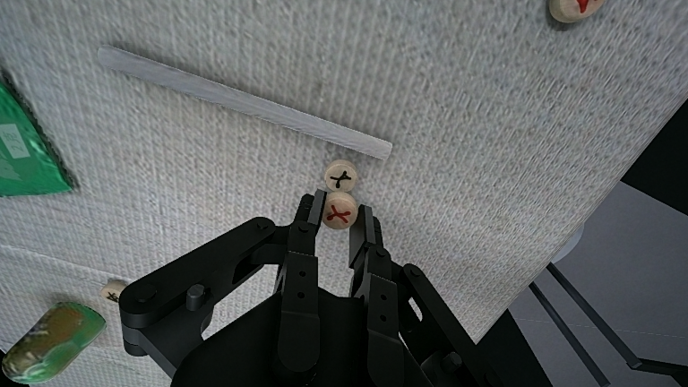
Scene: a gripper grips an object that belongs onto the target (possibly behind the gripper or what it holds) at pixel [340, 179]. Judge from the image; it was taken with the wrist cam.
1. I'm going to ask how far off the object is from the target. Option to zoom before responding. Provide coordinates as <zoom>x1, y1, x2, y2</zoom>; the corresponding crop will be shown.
<zoom>280, 130, 380, 230</zoom>
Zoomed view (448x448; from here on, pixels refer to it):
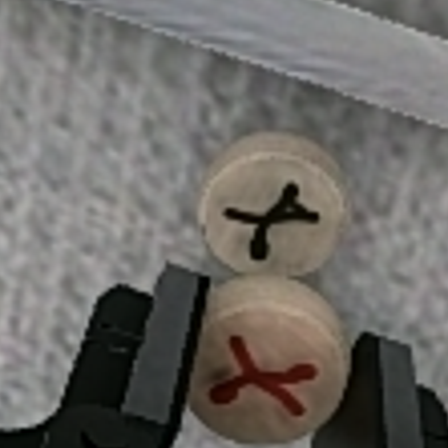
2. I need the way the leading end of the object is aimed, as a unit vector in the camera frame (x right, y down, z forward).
[0.00, -0.43, 0.90]
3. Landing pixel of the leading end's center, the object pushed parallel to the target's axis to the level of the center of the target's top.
(270, 266)
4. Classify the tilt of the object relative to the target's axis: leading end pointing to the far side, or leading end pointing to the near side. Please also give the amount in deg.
Far side, 5°
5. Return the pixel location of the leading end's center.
(263, 342)
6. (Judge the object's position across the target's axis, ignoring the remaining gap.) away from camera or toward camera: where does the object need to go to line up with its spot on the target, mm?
toward camera, 8.5 mm
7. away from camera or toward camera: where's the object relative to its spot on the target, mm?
away from camera, 8.5 mm
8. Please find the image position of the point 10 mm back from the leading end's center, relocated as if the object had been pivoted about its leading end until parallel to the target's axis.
(260, 381)
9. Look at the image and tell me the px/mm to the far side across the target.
5.5
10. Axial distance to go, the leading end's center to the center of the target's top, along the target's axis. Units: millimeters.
23.2 mm
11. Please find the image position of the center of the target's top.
(272, 221)
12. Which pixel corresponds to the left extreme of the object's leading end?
(183, 336)
